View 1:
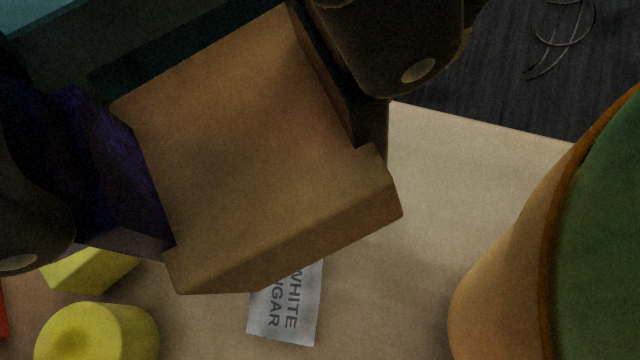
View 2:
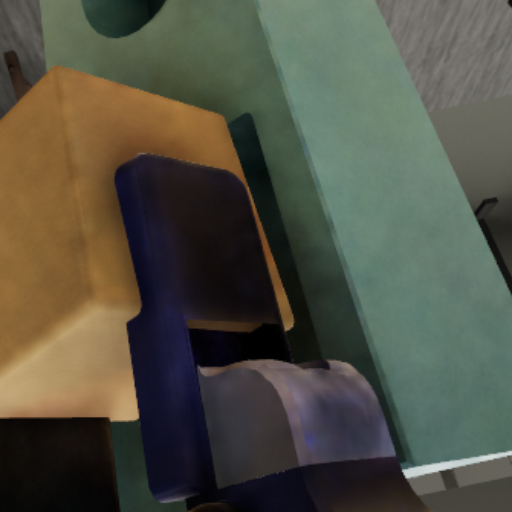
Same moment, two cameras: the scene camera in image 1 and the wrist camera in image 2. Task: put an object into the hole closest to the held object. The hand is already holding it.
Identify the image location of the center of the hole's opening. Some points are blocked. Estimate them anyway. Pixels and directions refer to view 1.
[229, 77]
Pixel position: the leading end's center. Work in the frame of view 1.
[235, 90]
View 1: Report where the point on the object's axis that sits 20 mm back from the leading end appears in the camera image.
[274, 172]
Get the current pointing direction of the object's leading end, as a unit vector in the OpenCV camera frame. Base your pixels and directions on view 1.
[-0.43, -0.86, 0.29]
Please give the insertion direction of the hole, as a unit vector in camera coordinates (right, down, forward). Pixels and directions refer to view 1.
[-0.44, -0.83, 0.33]
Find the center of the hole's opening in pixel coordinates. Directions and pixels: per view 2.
[195, 268]
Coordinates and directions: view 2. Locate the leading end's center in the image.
[181, 262]
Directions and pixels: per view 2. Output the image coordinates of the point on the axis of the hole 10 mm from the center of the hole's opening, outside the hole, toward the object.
[151, 264]
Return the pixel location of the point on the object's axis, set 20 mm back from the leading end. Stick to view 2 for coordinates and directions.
[88, 248]
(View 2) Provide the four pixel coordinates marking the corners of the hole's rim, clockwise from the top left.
[106, 201], [250, 109], [325, 365], [139, 429]
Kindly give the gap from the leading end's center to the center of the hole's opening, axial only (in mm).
3.0 mm
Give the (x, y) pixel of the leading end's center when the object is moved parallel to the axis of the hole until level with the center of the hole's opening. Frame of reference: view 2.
[195, 263]
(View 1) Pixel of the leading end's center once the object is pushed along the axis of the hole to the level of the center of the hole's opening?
[230, 79]
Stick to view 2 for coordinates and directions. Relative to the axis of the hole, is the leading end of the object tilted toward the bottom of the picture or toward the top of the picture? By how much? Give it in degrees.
Down, 3 degrees
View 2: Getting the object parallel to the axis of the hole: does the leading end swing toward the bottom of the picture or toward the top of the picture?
Up
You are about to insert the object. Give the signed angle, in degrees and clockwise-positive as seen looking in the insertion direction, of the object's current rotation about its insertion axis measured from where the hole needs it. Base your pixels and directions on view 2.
-7°
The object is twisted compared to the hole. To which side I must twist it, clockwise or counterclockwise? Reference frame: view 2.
Clockwise
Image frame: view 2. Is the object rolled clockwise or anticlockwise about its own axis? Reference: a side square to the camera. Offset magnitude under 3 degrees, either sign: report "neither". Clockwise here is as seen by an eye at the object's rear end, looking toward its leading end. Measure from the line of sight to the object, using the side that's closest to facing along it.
Anticlockwise
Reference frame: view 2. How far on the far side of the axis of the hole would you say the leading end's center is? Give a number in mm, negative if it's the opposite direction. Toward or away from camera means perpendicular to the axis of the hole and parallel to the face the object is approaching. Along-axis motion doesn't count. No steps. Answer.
0.2
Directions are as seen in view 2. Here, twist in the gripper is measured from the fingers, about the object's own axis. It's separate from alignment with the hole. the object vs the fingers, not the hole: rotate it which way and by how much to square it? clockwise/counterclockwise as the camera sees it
clockwise, 6°
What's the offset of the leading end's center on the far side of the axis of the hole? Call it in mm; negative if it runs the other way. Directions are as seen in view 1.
0.7
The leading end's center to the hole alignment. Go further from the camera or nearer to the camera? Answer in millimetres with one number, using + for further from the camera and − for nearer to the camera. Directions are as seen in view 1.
-0.7
